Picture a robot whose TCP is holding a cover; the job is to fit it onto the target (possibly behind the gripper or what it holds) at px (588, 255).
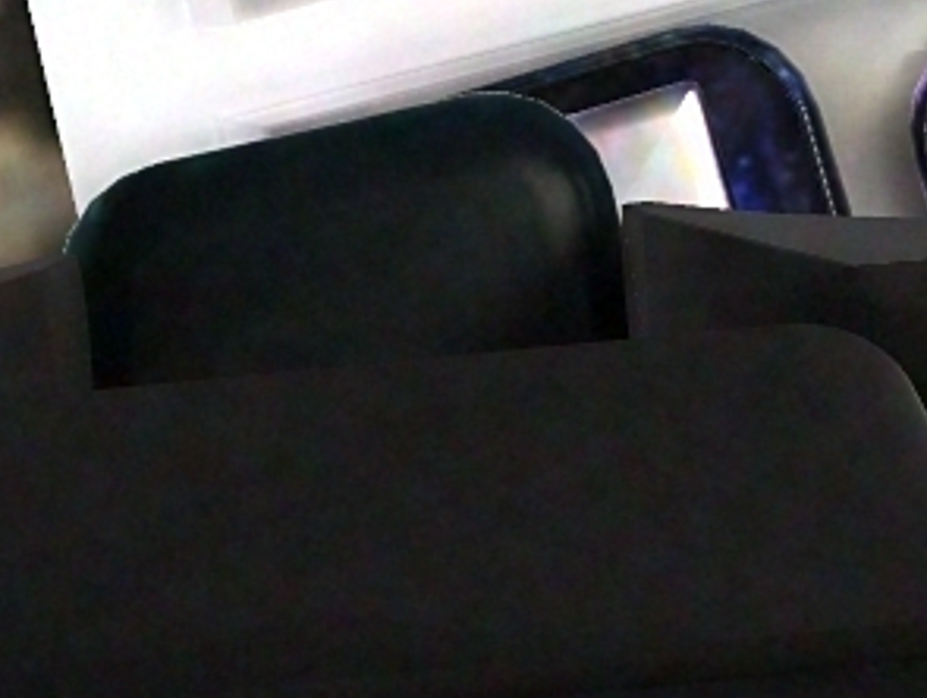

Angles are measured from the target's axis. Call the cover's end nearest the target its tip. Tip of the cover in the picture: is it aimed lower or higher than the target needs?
lower

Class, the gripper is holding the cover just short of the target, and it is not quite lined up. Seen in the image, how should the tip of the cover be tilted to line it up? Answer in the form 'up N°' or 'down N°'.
up 5°

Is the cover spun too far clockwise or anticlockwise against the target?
clockwise

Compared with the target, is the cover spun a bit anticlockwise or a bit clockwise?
clockwise

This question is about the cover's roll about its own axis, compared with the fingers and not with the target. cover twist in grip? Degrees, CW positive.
-7°

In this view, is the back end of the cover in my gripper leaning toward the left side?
No

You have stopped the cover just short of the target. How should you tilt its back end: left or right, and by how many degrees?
Left, 12°

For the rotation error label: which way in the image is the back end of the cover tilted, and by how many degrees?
Right, 12°

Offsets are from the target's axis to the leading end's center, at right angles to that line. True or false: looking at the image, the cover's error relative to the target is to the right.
False

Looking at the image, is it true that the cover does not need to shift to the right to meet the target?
No

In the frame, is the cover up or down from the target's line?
It's down from the line in the frame.

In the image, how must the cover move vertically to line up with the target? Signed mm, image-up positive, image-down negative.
+6.0 mm

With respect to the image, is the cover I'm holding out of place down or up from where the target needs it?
down
